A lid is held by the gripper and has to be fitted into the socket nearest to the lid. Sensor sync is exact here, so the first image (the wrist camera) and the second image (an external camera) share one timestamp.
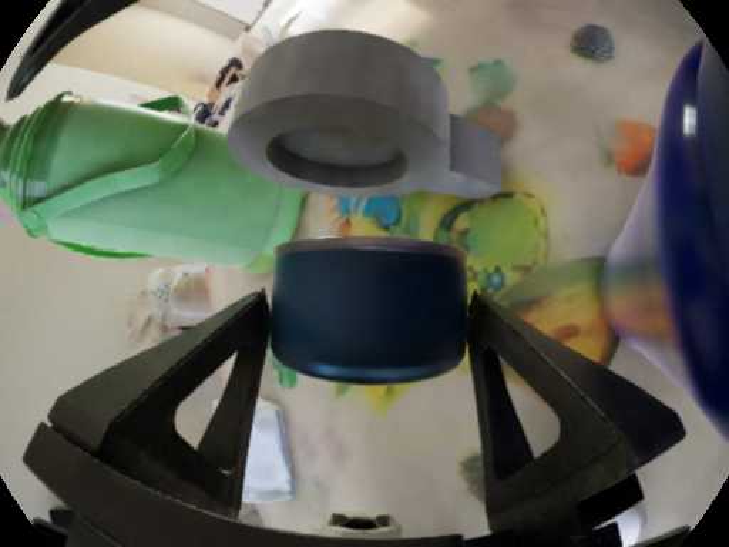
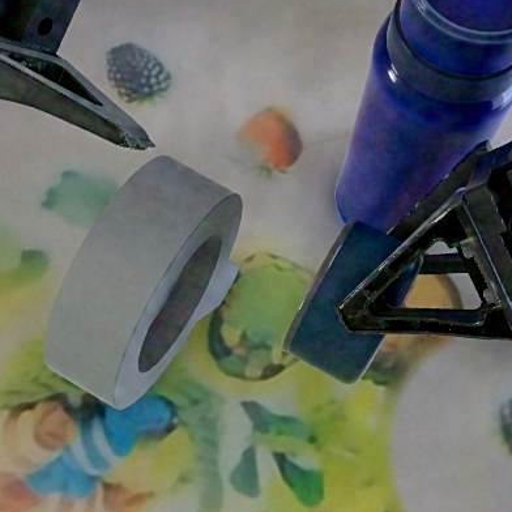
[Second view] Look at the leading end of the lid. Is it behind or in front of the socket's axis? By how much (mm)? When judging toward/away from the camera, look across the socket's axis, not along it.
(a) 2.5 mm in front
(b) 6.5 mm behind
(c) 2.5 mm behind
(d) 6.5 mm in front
b
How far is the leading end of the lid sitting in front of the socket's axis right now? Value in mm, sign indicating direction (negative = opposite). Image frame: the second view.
-6.5
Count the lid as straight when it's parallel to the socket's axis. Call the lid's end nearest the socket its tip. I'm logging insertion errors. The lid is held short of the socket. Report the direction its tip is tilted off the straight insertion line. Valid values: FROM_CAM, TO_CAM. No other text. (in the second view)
TO_CAM
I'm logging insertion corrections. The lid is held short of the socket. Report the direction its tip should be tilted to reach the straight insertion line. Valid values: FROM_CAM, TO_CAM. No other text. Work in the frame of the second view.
FROM_CAM
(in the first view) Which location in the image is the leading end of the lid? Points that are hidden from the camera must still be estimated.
(371, 252)
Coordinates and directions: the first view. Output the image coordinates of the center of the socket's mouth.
(336, 163)
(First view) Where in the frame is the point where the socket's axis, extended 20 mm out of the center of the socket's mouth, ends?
(331, 198)
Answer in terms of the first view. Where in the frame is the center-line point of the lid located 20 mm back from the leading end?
(369, 306)
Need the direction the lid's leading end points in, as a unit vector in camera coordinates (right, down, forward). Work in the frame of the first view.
[0.03, -1.00, 0.05]
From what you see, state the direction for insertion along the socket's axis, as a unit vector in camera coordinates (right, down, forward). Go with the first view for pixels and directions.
[0.09, -0.99, 0.05]
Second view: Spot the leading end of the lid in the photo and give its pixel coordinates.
(315, 283)
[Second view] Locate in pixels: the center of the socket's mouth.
(180, 304)
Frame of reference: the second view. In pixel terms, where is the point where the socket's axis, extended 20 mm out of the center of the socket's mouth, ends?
(216, 325)
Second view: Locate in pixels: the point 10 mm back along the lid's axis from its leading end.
(334, 293)
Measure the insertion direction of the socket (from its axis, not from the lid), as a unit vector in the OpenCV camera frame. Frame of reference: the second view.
[-0.85, -0.50, 0.14]
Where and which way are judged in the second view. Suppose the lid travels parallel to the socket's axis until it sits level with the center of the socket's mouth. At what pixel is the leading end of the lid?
(224, 231)
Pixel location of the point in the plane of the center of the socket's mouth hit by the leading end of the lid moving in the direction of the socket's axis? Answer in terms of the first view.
(382, 133)
